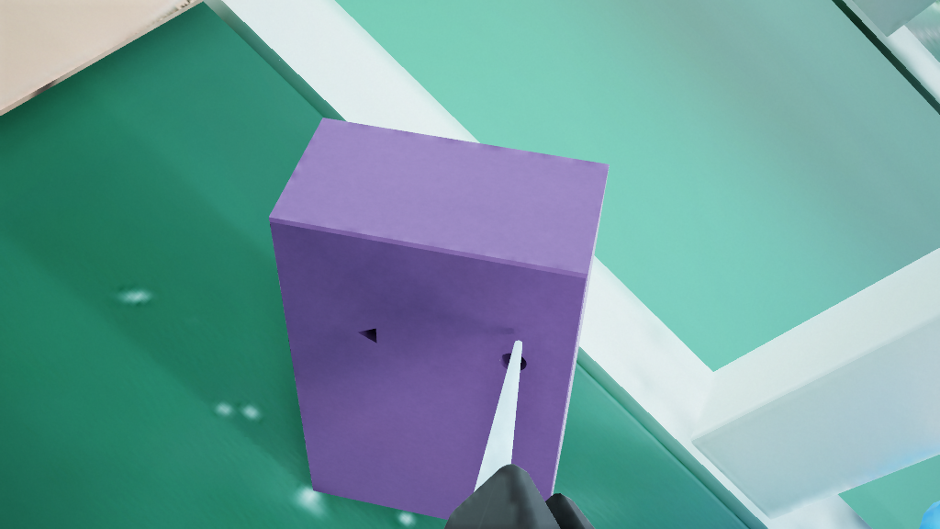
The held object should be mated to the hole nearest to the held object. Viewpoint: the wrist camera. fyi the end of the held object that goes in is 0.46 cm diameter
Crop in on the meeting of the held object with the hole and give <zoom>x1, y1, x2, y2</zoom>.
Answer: <zoom>430, 220, 700, 490</zoom>
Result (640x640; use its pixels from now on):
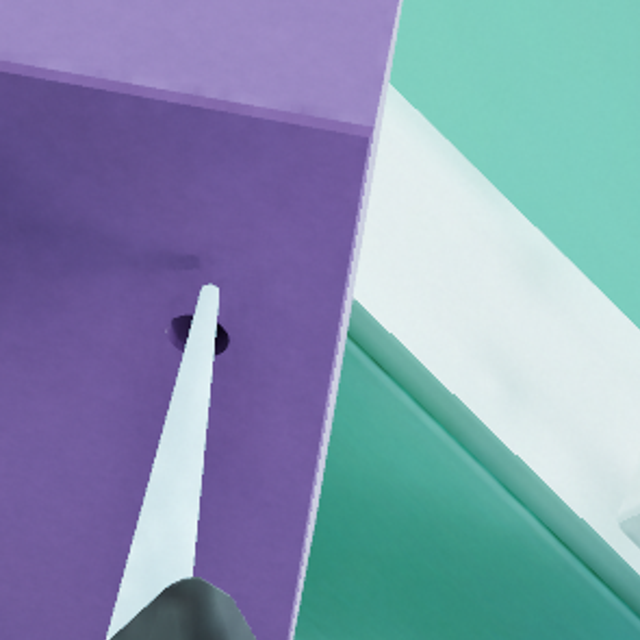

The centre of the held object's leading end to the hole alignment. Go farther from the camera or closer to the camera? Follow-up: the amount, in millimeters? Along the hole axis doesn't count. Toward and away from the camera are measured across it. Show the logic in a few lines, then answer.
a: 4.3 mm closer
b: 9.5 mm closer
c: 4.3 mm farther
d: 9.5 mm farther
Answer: Leading end at (210, 291), hole at (197, 336)
Gap along the axis ≈ 3.0 mm
Pushed straight in, it lands at (217, 262)
Its miss has a component of 76.5 px closer to the camera
Scale that way ≈ 8.08 px/mm
Offset = 76.5 / 8.08 = 9.5 mm
So: d

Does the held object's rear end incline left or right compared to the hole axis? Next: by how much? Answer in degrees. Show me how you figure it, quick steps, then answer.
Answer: Leading end at (210, 291)
20 mm back along its center line: (173, 495)
If it were straight, that would be at (158, 503)
The difference has a component of 12.6 px right
At about 14.2 px/mm, that's 12.6 / 14.2 = 0.9 mm
Its rear end leans asin(0.9 / 20) = 3° that way, so its leading end points left
So: right, 3°

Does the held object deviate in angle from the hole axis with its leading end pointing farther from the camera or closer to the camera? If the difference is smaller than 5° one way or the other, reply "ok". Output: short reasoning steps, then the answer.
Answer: If it were straight, the held object would be seen about 50° from end-on
It's seen about 47° from end-on
Its rear end leans 50 - 47 = 3° closer to the camera, so its leading end points farther from the camera
So: ok
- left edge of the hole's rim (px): (166, 328)
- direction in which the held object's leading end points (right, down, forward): [0.17, -0.66, 0.73]
